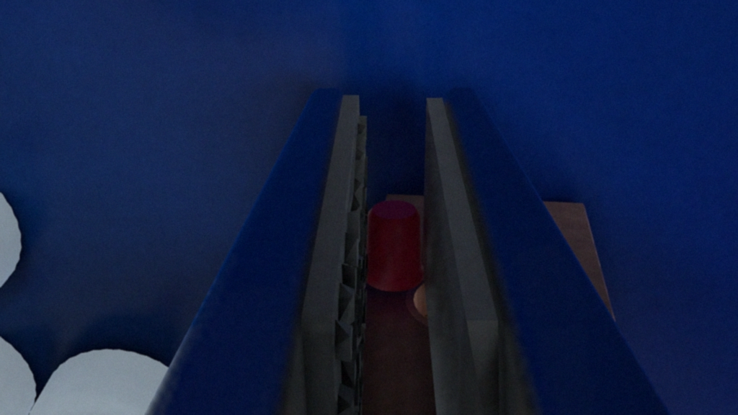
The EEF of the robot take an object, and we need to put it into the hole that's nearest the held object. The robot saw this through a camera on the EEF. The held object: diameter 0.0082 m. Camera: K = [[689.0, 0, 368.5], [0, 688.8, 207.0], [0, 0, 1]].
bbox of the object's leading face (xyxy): [363, 260, 423, 291]
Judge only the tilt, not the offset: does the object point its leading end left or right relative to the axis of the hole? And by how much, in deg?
0.2 deg left
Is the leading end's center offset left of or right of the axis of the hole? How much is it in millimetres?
8.6 mm left
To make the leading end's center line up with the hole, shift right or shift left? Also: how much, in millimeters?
8.6 mm right
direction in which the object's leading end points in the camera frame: [0.01, 0.90, 0.43]
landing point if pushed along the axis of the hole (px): (393, 300)
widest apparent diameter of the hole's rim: 84 px
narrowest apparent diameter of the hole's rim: 50 px
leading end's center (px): (393, 275)
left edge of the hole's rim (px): (413, 298)
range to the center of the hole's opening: 9.8 cm
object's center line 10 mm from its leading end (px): (394, 209)
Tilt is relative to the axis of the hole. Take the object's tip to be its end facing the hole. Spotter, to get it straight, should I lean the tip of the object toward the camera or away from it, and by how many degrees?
Away from the camera, 4.4°
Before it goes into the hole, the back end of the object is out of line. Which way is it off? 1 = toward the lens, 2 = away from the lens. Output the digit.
2
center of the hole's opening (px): (455, 300)
